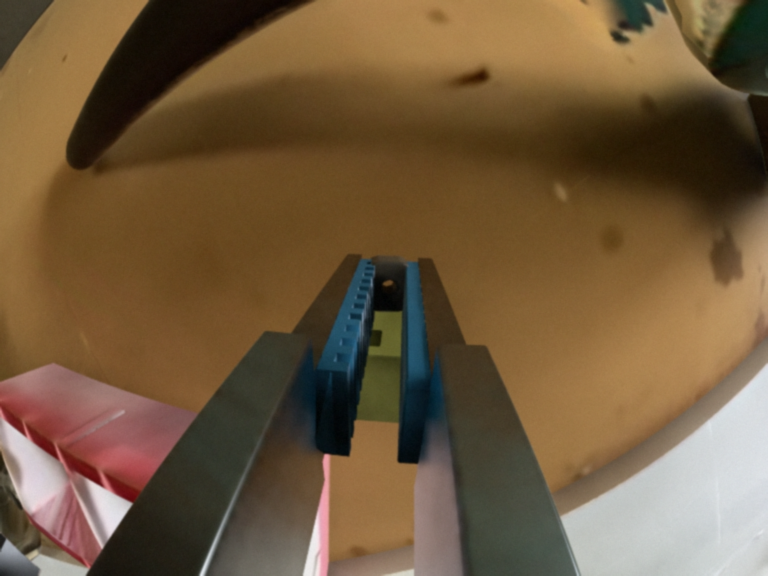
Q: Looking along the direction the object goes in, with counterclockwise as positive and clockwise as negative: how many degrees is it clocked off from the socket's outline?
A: 8°
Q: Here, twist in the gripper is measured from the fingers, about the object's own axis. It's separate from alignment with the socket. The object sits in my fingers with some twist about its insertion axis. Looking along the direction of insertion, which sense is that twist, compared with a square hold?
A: Counterclockwise
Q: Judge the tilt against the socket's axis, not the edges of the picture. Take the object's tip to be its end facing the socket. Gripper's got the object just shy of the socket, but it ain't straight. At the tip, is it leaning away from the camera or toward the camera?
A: Toward
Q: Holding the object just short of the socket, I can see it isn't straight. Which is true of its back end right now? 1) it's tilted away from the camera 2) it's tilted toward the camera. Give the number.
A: 1
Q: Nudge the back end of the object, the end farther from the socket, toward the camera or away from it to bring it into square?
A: Toward the camera
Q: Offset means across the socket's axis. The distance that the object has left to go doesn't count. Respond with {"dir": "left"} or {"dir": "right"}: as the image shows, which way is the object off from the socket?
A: {"dir": "right"}
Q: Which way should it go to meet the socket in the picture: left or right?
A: Left
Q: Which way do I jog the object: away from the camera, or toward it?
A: away
